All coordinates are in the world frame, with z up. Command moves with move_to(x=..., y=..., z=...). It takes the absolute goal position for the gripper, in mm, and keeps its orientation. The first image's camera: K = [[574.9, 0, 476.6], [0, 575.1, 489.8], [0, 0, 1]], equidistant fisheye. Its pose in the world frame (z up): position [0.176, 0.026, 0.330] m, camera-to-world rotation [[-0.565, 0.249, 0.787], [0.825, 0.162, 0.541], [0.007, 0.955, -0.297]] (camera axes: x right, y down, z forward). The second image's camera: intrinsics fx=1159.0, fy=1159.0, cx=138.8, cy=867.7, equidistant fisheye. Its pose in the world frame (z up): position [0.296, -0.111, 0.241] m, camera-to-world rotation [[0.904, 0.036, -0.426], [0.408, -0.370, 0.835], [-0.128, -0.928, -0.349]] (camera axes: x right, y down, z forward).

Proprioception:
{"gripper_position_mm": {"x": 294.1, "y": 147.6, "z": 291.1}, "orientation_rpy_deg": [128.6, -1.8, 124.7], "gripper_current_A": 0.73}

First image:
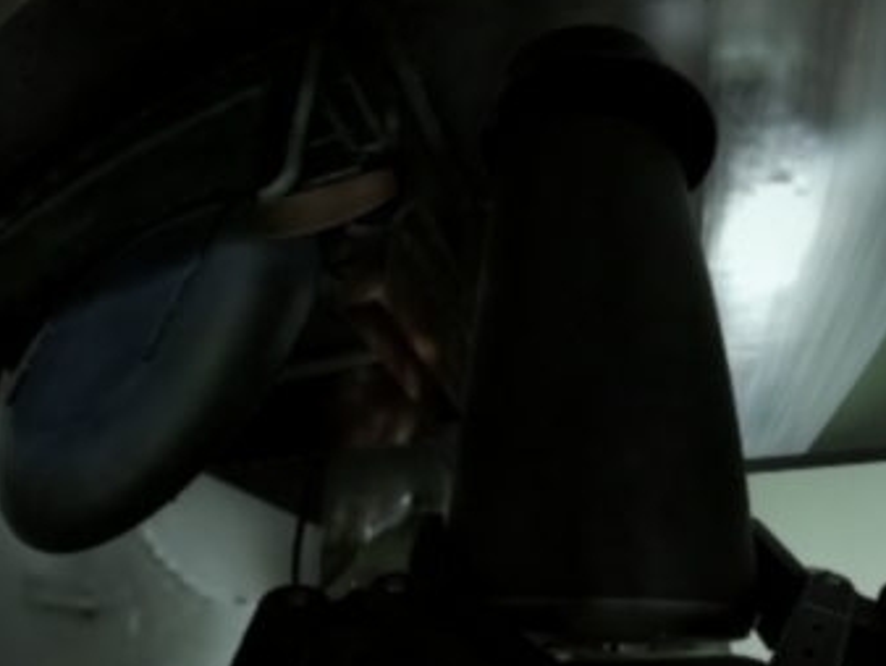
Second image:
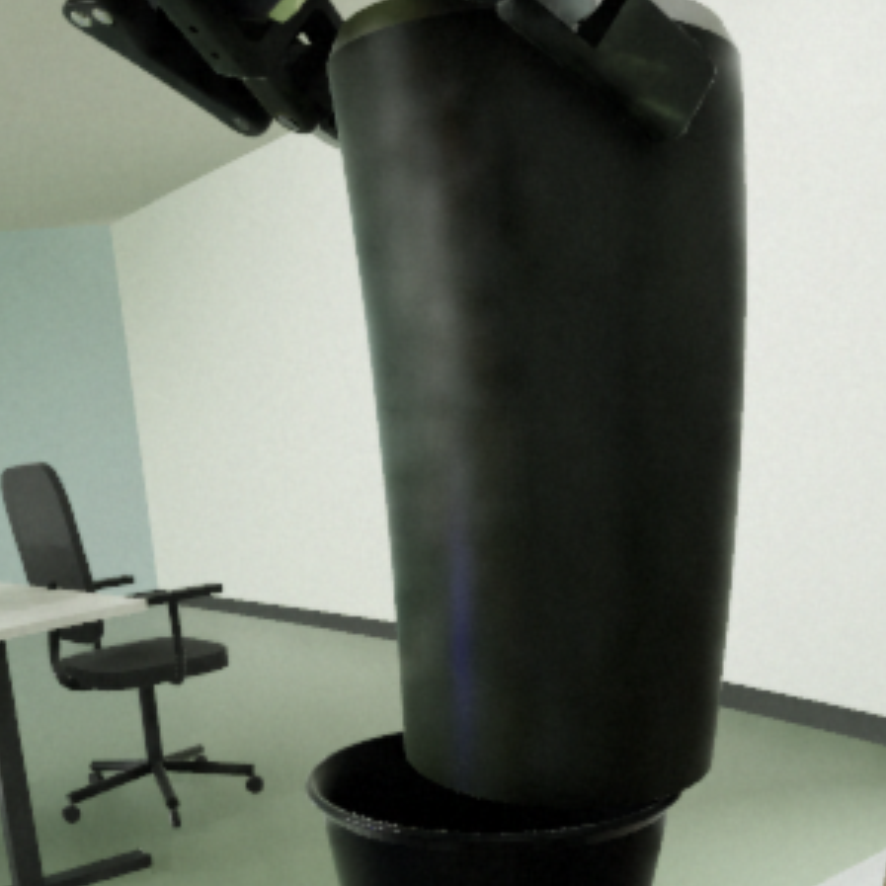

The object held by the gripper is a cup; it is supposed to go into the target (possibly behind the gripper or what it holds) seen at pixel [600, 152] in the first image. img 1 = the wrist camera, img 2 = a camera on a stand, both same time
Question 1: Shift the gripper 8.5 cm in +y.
move_to(x=294.1, y=232.6, z=291.1)
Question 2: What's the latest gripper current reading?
0.73 A
